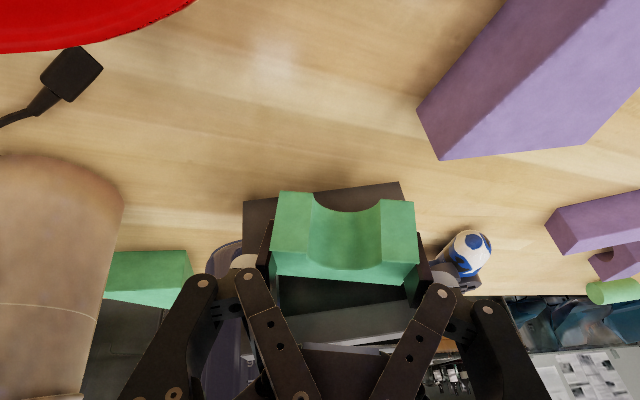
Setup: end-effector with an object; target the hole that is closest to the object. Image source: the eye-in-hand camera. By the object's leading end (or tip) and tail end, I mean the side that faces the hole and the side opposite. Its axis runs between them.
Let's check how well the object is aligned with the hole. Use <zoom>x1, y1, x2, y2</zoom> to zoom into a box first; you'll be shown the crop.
<zoom>220, 140, 470, 390</zoom>
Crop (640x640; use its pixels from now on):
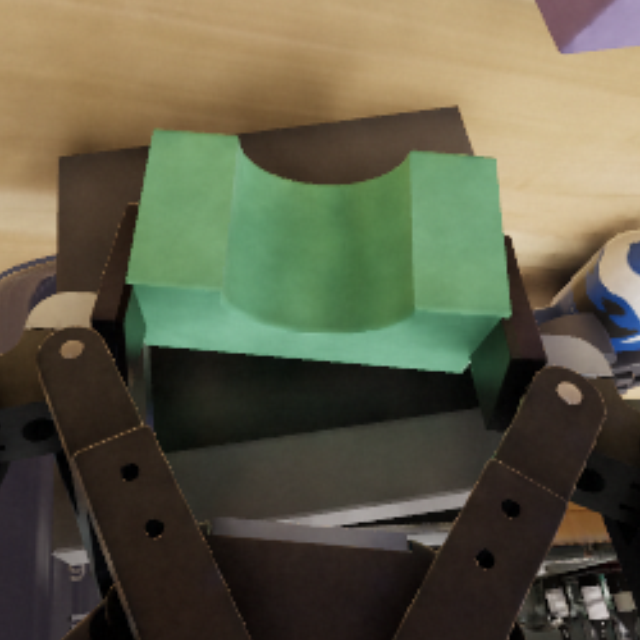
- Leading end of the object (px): (306, 285)
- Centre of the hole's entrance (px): (307, 342)
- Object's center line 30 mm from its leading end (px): (318, 229)
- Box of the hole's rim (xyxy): [140, 243, 494, 455]
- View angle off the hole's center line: 20.6 deg
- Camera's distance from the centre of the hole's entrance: 19.2 cm
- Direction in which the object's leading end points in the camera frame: [-0.03, 0.53, 0.85]
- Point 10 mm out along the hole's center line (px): (308, 326)
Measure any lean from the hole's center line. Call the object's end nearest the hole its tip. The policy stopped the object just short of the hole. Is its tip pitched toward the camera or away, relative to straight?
Its tip is pitched away from the camera.
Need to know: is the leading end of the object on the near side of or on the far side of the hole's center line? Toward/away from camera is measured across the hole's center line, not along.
Far side
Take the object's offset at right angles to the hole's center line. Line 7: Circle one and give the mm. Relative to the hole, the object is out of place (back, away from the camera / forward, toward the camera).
Back, away from the camera, 12.0 mm
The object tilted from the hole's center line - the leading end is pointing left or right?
Left
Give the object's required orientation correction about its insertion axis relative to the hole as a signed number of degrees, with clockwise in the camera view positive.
-12.1°
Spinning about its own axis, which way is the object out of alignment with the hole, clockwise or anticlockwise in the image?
It's out clockwise.
